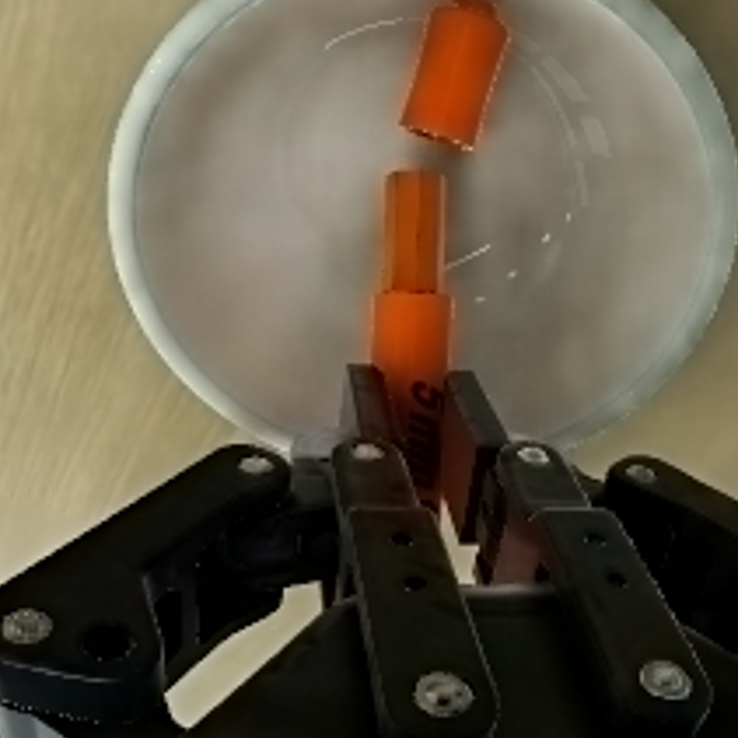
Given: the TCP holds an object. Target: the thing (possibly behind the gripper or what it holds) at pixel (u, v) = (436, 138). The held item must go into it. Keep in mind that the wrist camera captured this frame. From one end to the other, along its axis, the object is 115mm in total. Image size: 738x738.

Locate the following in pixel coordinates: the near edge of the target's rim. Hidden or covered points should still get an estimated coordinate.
(437, 135)
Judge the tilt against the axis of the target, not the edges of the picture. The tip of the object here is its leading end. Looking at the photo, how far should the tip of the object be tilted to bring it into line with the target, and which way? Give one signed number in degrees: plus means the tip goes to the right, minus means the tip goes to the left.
15°
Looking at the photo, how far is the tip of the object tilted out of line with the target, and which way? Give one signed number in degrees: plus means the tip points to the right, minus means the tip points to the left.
-15°
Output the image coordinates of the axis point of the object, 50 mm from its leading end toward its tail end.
(407, 401)
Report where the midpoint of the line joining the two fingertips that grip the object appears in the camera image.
(404, 408)
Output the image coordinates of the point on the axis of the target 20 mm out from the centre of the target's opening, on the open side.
(409, 224)
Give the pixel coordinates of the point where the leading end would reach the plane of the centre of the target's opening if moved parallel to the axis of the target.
(428, 137)
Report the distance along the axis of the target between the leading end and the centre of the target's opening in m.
0.0094 m
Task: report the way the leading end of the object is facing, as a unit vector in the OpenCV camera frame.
[0.06, -1.00, 0.06]
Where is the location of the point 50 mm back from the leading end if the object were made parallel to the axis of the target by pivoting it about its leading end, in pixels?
(350, 384)
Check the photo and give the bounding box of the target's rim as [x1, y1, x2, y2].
[404, 127, 468, 148]
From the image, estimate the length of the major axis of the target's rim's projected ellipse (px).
68 px
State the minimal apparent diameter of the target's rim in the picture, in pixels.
6 px
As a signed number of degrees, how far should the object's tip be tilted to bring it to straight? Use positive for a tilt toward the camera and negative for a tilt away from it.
+13°
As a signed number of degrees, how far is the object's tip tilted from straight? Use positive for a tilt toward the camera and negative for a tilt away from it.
-13°
